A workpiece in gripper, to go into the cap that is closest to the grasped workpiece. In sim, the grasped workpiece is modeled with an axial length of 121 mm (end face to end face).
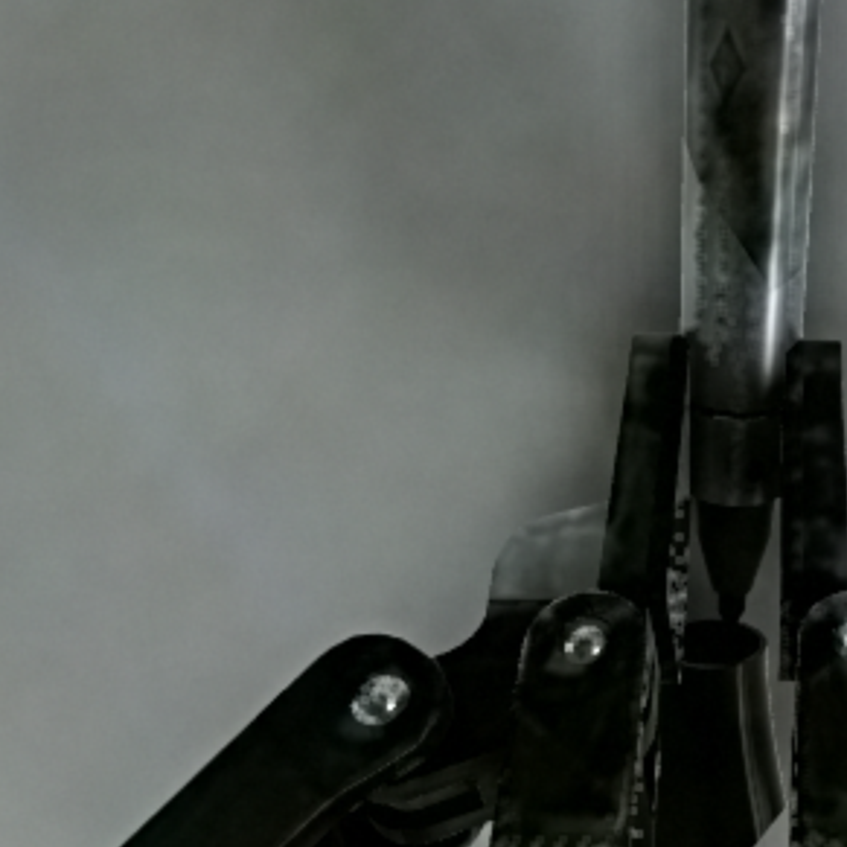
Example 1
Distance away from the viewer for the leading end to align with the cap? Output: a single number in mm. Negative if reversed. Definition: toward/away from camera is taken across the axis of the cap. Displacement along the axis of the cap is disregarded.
-2.8
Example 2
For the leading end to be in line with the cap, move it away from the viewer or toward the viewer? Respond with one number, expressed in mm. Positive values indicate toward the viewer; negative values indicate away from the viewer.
2.8
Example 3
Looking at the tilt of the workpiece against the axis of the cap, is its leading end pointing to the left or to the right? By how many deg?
Right, 0.7 degrees
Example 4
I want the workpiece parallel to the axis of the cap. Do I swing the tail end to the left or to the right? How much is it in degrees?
Right, 0.7 degrees
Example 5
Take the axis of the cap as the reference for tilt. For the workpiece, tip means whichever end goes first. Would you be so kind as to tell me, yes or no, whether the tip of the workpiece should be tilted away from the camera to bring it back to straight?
No
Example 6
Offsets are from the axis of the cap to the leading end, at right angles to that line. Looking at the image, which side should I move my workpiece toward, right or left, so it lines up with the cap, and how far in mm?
Left, 2.6 mm
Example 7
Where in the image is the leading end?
(730, 624)
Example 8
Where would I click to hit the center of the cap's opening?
(711, 642)
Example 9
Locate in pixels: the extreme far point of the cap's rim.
(712, 620)
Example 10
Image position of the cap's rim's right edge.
(760, 643)
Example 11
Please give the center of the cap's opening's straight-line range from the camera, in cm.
16.8 cm
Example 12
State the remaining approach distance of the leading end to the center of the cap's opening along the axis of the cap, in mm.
1.4 mm
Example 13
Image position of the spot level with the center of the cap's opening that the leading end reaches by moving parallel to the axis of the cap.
(730, 633)
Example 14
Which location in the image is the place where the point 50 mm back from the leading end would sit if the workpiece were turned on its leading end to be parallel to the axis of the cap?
(748, 275)
